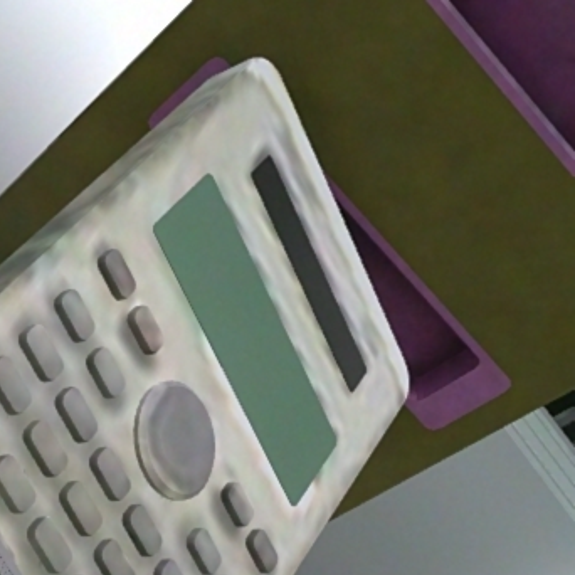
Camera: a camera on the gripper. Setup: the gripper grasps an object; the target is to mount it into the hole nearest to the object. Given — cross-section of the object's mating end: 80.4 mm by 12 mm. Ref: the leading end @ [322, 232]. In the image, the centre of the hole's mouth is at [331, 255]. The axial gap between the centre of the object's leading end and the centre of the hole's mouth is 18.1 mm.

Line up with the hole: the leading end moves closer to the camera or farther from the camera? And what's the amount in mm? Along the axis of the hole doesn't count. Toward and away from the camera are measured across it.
Farther, 12 mm
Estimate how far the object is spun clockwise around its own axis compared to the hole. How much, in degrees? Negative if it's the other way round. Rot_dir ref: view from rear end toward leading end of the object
16
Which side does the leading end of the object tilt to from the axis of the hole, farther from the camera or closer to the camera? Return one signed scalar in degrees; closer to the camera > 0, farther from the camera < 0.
8
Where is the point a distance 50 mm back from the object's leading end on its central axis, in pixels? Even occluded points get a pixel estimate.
[217, 358]
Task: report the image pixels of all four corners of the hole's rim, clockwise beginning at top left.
[176, 145], [238, 89], [483, 363], [415, 404]
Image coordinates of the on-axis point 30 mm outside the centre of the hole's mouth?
[324, 310]
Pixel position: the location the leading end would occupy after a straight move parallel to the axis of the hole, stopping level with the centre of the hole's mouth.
[326, 203]
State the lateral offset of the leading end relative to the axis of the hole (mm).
12 mm
